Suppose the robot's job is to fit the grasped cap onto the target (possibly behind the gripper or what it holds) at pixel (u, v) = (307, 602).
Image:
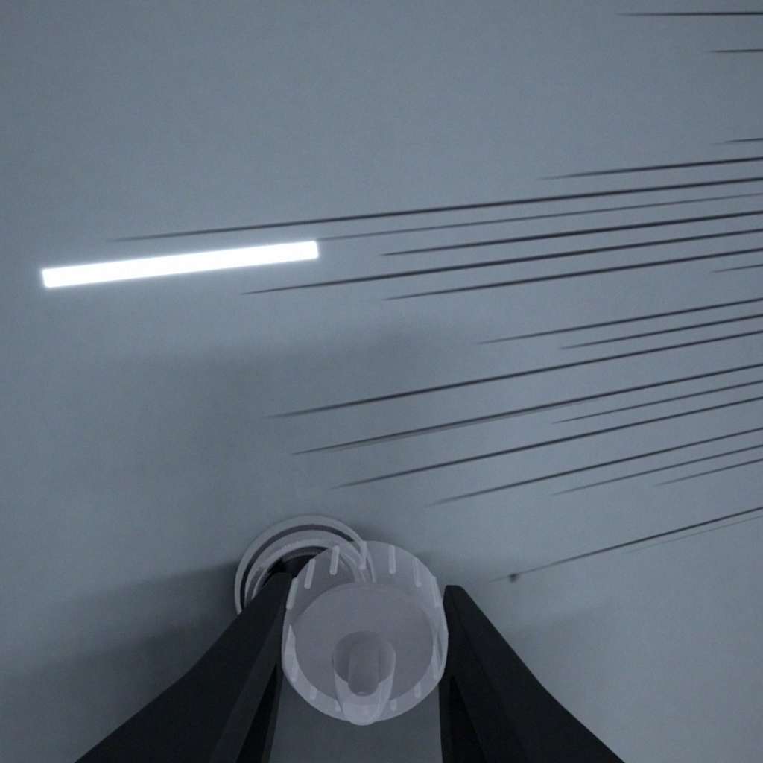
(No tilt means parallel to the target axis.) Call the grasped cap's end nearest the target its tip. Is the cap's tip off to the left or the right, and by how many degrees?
The right, 15.0°
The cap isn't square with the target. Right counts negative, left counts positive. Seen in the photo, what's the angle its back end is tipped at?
15.0°
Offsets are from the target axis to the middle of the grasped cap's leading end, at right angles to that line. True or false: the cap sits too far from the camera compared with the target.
True
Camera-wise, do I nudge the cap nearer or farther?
nearer
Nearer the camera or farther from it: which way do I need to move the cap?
Nearer the camera.
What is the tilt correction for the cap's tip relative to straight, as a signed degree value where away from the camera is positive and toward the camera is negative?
+3.9°
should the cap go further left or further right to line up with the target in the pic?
further left
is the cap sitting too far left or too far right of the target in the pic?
too far right
